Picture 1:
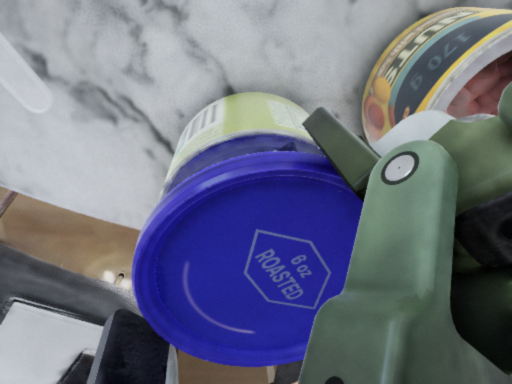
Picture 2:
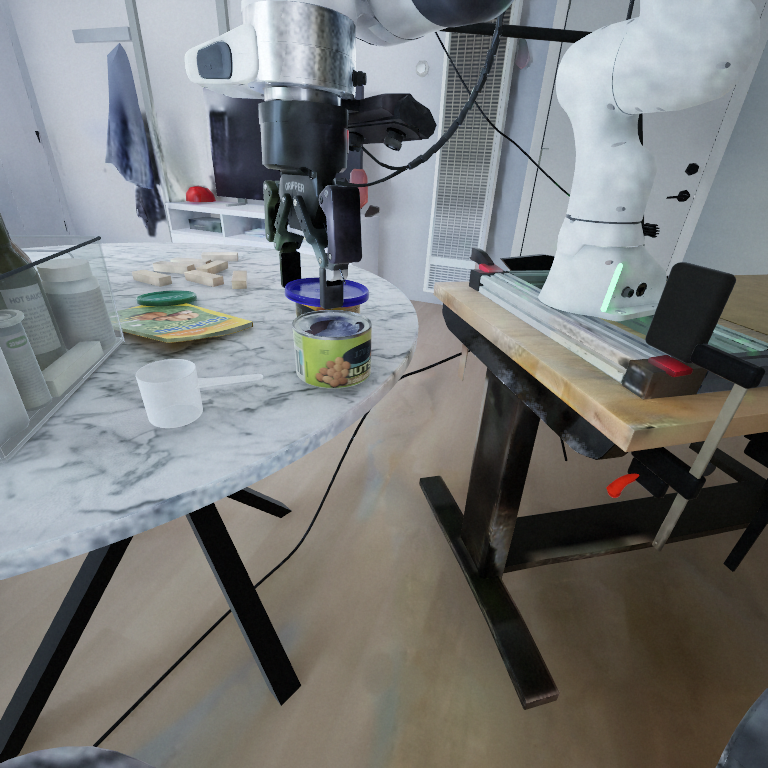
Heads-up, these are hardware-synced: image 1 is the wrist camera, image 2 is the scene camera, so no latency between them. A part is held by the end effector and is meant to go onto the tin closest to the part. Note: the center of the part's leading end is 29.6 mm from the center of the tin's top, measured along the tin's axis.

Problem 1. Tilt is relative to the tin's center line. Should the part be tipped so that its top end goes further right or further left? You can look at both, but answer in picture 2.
left

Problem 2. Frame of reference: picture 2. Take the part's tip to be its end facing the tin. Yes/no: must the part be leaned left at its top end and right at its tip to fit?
yes

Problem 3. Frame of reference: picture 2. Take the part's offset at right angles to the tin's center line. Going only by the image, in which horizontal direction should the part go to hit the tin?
Rightward

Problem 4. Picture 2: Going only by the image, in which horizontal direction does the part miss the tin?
Leftward

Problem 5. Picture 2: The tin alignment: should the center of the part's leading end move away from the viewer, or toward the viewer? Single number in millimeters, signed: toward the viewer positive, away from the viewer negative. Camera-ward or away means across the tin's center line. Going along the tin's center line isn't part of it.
+1.8

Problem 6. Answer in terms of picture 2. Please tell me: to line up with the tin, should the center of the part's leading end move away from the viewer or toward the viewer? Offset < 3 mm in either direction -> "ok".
ok

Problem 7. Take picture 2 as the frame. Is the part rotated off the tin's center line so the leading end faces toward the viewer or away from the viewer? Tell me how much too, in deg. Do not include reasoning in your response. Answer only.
0°

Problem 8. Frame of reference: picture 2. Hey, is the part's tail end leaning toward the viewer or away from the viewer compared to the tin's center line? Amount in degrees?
0°
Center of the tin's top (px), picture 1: [260, 229]
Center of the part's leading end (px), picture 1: [270, 269]
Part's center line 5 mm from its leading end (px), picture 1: [272, 280]
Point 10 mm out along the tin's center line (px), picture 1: [263, 244]
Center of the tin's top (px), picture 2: [332, 322]
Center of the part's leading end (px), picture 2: [327, 294]
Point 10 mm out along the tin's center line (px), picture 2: [332, 313]
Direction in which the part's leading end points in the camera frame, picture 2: [-0.08, 0.88, 0.47]
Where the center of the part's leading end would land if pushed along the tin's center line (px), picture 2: [328, 321]
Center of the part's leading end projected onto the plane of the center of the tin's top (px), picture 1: [261, 219]

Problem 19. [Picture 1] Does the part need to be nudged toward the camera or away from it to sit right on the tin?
Away from it

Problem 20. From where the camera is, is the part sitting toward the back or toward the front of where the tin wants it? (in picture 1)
front
